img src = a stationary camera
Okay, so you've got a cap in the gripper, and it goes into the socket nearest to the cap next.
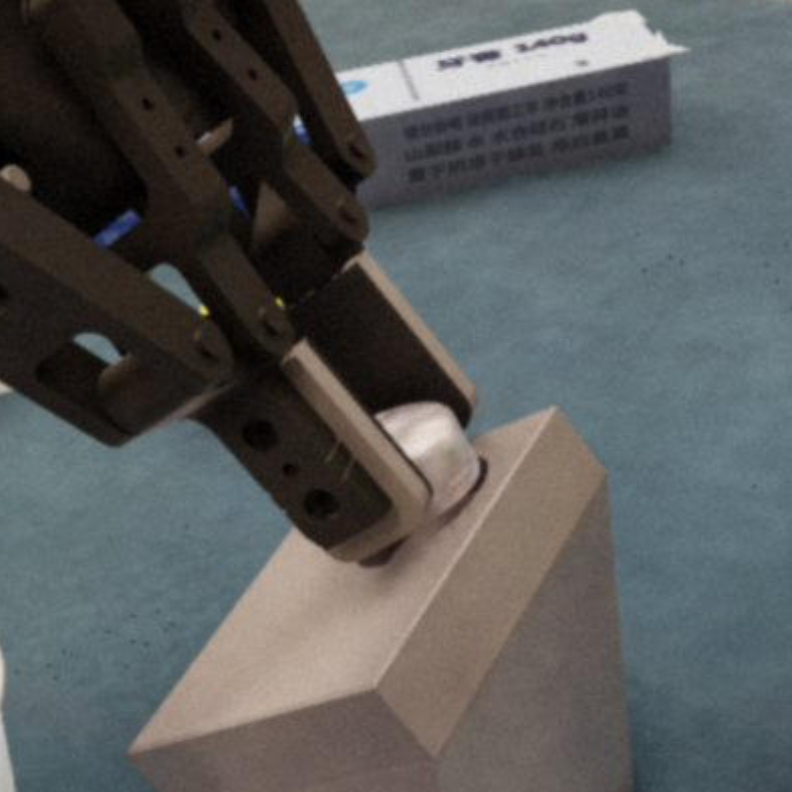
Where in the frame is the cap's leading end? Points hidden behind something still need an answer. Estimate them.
x=410, y=494
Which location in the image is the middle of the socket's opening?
x=421, y=511
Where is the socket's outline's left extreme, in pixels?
x=357, y=563
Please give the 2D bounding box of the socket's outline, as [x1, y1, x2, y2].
[355, 456, 488, 567]
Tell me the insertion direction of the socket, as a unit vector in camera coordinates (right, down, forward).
[0.62, 0.73, 0.29]
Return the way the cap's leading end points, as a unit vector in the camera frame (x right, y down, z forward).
[0.42, 0.81, 0.42]
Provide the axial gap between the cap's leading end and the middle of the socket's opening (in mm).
4.0 mm
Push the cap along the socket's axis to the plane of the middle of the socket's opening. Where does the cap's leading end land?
x=423, y=510
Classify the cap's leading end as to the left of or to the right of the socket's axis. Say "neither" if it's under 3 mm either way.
neither
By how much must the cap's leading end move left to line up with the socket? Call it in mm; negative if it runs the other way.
0.3
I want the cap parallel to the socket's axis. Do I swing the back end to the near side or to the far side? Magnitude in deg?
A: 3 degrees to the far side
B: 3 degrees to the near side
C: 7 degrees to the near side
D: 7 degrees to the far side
D
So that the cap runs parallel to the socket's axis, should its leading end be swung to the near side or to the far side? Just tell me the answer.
Near side
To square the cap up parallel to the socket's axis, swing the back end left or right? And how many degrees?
Left, 12 degrees
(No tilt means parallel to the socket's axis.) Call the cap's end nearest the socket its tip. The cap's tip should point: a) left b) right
b
